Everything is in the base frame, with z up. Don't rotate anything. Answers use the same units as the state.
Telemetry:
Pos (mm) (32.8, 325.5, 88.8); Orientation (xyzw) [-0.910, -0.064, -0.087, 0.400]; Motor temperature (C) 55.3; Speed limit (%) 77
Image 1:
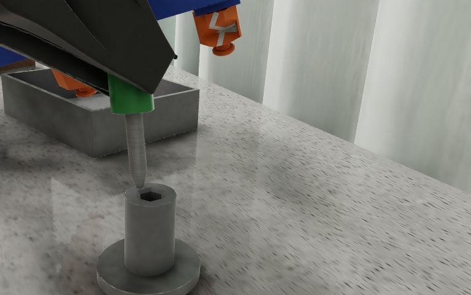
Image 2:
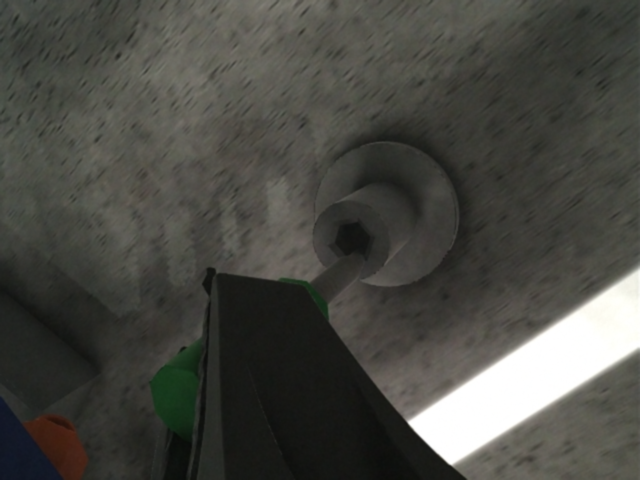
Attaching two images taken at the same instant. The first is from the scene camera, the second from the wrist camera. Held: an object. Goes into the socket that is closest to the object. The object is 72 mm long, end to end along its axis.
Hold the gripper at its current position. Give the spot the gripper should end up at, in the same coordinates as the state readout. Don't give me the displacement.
(32.8, 325.5, 88.8)
